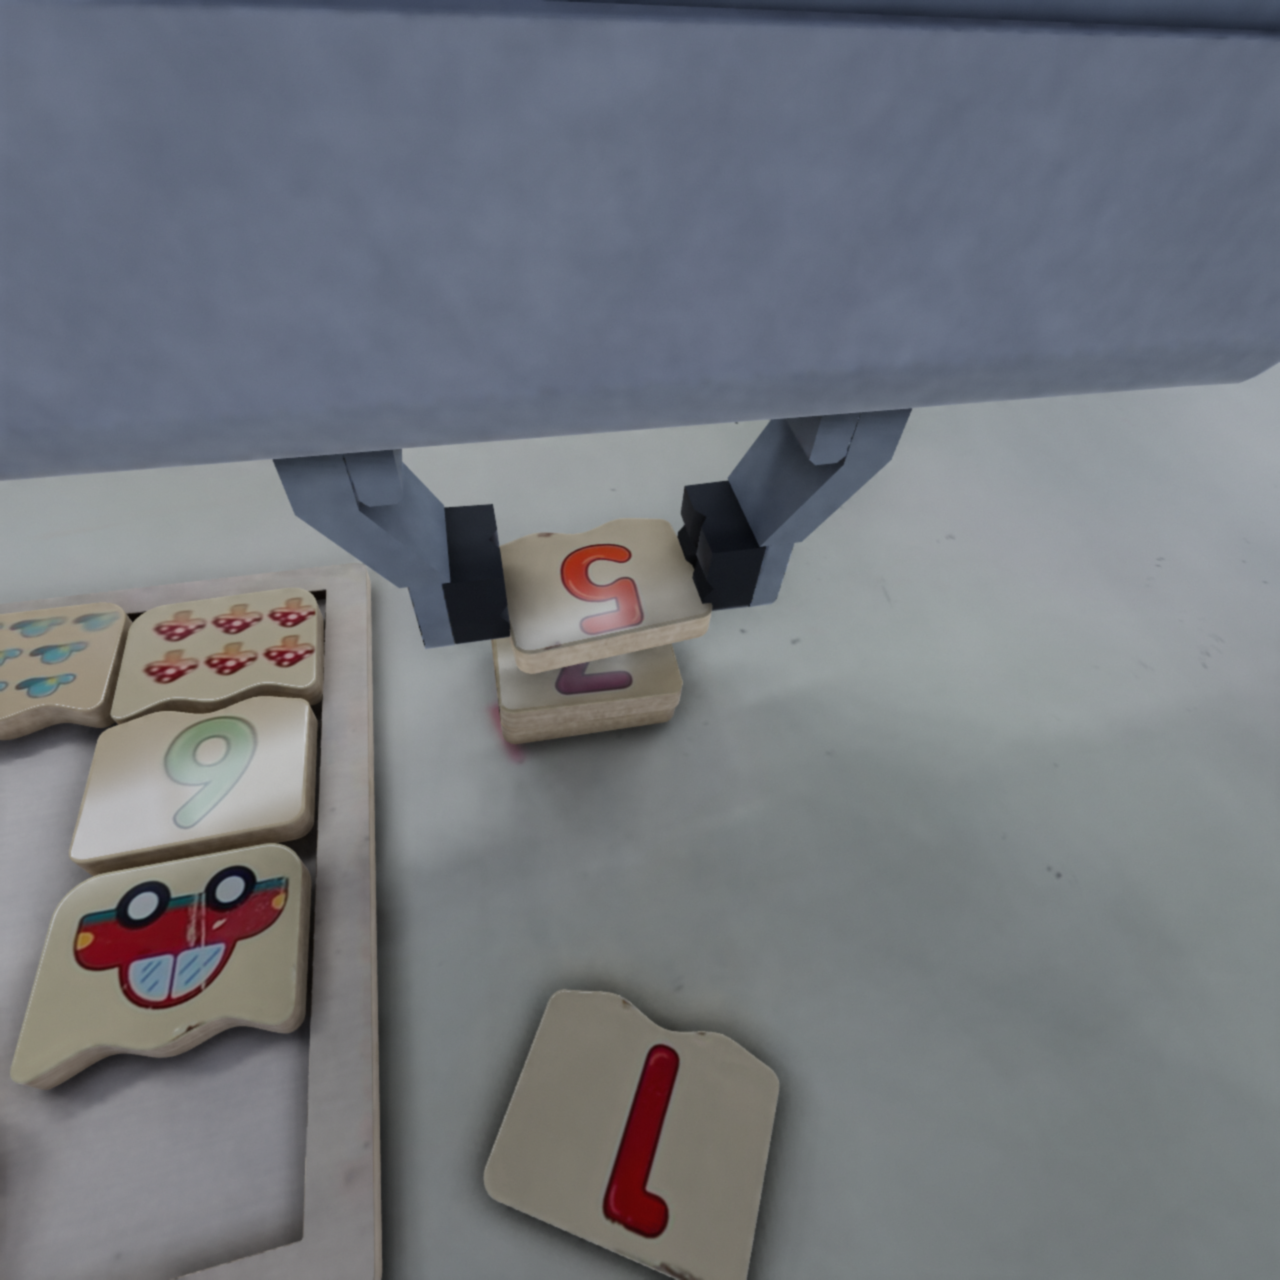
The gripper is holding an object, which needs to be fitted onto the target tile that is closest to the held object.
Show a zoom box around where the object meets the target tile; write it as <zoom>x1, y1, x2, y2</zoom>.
<zoom>370, 430, 770, 830</zoom>
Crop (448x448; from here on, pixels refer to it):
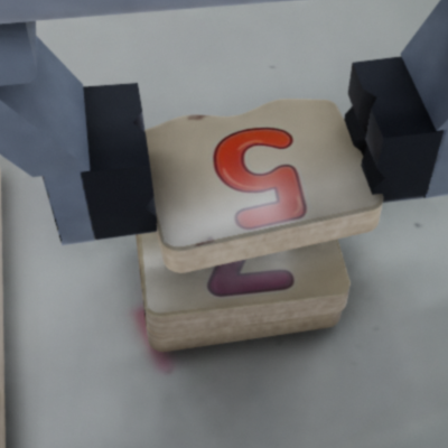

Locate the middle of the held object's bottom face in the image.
[254, 188]

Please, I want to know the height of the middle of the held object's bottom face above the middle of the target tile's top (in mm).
13.4 mm

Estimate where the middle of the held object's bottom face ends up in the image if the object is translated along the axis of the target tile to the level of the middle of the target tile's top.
[253, 239]

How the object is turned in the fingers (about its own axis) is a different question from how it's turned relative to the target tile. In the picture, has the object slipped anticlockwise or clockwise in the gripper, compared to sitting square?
anticlockwise

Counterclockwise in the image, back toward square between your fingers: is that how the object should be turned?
No

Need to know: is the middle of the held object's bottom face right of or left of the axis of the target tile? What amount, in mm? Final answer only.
Right, 2.4 mm

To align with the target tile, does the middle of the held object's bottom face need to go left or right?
Left

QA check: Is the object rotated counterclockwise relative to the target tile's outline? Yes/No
Yes

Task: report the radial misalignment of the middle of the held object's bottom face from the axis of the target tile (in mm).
2.4 mm
